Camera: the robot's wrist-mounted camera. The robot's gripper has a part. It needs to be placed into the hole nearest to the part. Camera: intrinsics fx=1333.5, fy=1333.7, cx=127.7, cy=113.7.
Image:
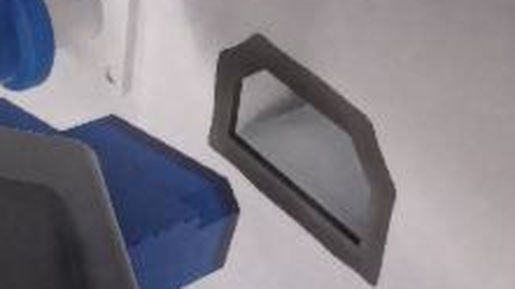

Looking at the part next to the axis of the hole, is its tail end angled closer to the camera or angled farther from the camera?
closer

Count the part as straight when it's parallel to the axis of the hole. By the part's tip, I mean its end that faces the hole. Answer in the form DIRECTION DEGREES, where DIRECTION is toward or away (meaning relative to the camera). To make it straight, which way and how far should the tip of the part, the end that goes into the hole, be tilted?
toward 20

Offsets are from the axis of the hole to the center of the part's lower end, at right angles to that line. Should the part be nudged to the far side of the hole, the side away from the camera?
No

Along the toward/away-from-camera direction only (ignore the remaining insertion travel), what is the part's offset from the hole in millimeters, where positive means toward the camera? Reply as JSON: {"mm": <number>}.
{"mm": -2.4}

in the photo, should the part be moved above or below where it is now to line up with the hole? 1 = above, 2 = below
2

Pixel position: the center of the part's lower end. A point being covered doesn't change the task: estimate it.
[158, 183]

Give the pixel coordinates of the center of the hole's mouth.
[297, 146]

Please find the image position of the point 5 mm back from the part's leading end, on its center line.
[122, 198]

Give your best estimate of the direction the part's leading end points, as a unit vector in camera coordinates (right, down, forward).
[0.62, -0.21, 0.76]

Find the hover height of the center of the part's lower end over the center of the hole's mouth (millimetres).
13.4 mm

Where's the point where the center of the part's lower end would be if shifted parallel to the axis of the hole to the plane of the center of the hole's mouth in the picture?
[277, 136]
